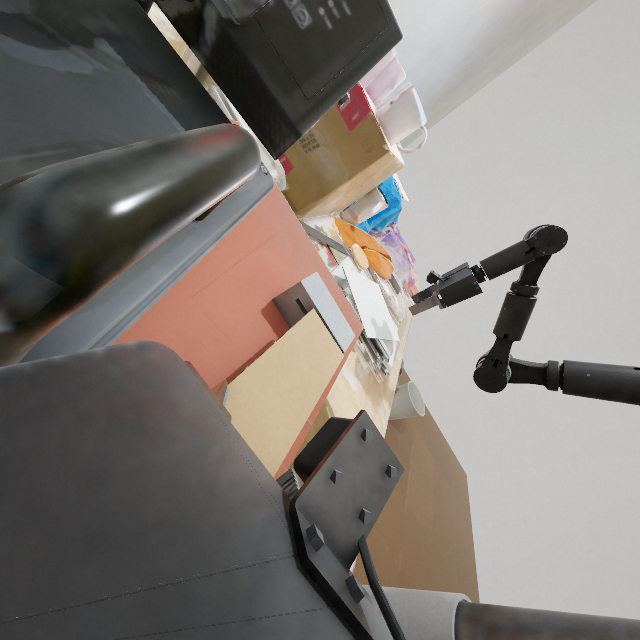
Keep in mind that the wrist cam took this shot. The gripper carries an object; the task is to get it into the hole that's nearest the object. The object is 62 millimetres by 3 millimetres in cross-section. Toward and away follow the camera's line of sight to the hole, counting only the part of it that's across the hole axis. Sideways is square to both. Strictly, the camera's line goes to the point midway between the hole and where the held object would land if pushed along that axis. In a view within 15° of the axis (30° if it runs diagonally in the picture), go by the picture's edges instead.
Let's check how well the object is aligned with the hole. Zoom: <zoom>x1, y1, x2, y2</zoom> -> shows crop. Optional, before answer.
<zoom>190, 290, 390, 490</zoom>
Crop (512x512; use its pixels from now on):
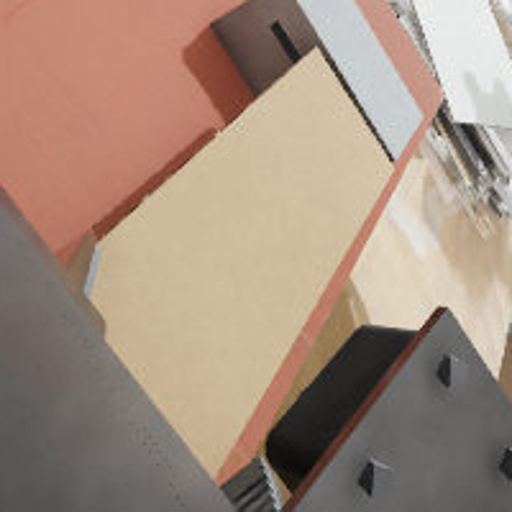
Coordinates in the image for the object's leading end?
x=353, y=109
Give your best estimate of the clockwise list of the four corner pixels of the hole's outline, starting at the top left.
x=269, y=25, x=278, y=20, x=355, y=144, x=346, y=148
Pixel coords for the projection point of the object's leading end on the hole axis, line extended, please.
x=306, y=92
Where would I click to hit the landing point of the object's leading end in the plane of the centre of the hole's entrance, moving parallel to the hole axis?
x=359, y=103
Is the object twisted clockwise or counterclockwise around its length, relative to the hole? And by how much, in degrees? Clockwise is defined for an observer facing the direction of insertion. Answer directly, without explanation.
Counterclockwise, 1 degree
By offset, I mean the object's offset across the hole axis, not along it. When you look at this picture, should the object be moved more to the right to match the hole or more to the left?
left
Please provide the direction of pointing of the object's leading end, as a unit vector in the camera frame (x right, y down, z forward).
[0.36, -0.37, 0.86]
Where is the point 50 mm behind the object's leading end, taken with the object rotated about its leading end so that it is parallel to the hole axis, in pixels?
x=306, y=166
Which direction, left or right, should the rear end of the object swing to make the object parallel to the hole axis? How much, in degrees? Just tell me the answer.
Left, 1 degree
